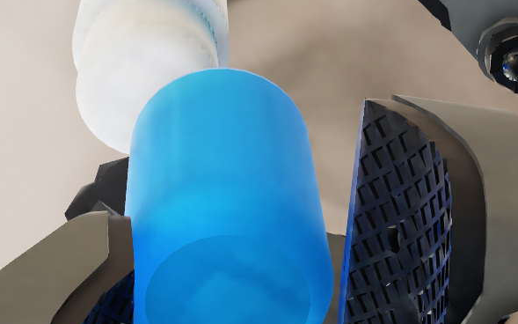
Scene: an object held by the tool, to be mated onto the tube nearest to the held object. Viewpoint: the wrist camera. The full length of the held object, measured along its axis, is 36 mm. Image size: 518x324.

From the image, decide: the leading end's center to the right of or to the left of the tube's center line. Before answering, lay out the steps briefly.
Leading end at (220, 148), tube at (147, 97)
Gap along the axis ≈ 16.6 mm
Pushed straight on, it lands at (217, 95)
Its miss has a component of 69.6 px to the right
Scale that way ≈ 6.62 px/mm
Offset = 69.6 / 6.62 = 10.5 mm
=> right
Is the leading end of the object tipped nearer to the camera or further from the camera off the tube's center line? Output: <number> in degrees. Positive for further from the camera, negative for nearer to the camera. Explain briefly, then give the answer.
If it were straight, the object would be seen about 29° from end-on
It's seen about 28° from end-on
Its back end leans 29 - 28 = 1° nearer to the camera, so its leading end points further from the camera
=> 1
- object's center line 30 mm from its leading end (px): (226, 273)
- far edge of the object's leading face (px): (217, 224)
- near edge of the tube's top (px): (147, 29)
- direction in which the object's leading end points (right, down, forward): [-0.03, -0.50, 0.87]
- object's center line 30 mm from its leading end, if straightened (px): (226, 276)
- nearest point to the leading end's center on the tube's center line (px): (143, 151)
